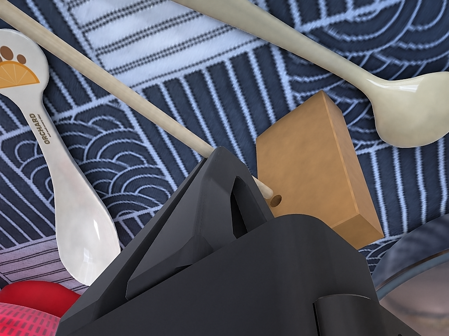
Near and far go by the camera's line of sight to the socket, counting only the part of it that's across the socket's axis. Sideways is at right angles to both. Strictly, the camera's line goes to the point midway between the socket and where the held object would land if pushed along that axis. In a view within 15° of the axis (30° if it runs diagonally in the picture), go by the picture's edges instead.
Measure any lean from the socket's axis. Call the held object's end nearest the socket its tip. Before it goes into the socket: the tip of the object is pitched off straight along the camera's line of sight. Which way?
Away from the lens
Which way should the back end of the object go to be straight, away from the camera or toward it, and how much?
Away from the camera, 5 degrees.
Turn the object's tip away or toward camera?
toward
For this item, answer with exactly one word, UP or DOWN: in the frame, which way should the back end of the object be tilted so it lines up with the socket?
UP
